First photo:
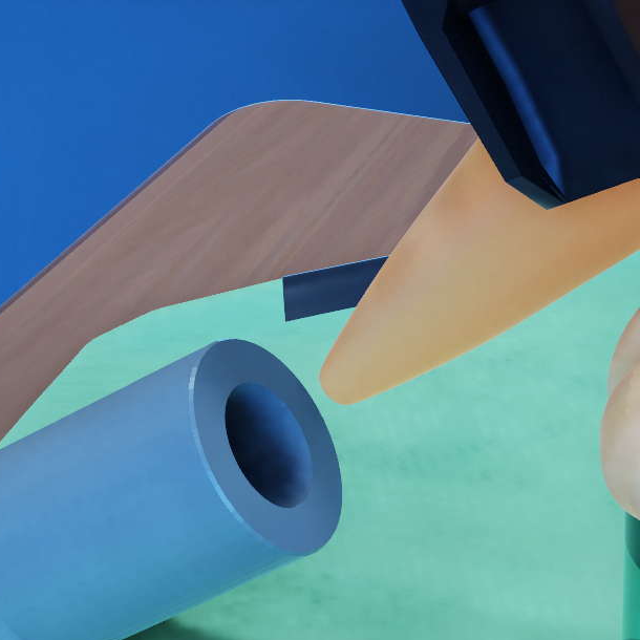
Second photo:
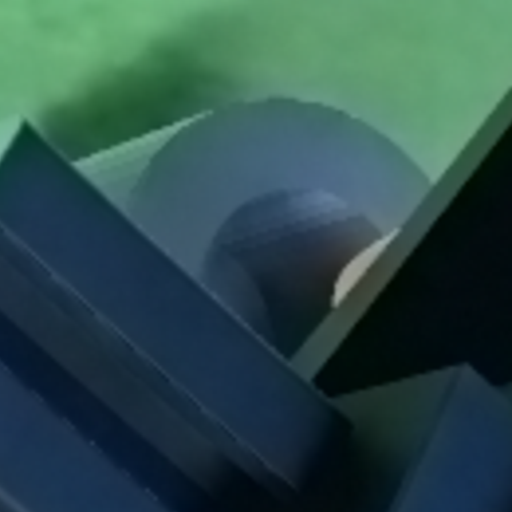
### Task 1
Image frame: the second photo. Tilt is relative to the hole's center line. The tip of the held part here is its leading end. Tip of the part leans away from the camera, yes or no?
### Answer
Yes
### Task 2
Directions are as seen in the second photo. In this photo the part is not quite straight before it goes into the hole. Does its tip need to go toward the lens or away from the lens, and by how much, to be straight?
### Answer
Toward the lens, 10°
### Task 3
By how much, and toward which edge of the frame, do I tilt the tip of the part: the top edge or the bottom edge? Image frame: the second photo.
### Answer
8° toward the bottom edge
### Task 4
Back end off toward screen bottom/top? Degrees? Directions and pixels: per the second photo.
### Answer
Toward screen bottom, 8°
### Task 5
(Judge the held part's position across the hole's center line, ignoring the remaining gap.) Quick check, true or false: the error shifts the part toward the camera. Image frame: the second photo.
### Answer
True
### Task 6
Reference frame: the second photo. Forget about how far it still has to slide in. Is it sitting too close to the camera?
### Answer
Yes
